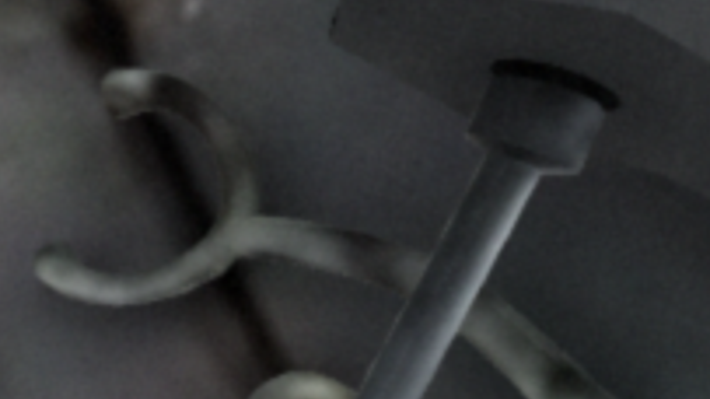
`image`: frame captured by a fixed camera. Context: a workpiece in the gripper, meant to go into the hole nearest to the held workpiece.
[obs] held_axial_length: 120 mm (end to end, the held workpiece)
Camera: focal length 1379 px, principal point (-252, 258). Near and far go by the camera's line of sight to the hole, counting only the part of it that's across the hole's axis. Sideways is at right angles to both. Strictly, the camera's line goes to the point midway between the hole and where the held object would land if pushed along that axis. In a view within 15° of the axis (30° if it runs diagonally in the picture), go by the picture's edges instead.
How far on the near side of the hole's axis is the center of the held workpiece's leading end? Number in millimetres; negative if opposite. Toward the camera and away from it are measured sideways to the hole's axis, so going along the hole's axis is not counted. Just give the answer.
0.6
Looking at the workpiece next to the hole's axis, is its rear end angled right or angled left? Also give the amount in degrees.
1 degree left
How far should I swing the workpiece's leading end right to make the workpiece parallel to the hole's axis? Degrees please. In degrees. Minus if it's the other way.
-1
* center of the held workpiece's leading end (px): (548, 93)
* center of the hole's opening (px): (554, 85)
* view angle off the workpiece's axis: 78 degrees
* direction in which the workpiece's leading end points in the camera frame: [0.42, -0.90, -0.10]
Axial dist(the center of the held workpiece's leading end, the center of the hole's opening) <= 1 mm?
yes
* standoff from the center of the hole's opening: 0.8 mm
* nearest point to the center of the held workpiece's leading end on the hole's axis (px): (548, 96)
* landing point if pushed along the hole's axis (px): (553, 82)
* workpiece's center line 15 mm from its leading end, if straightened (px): (450, 290)
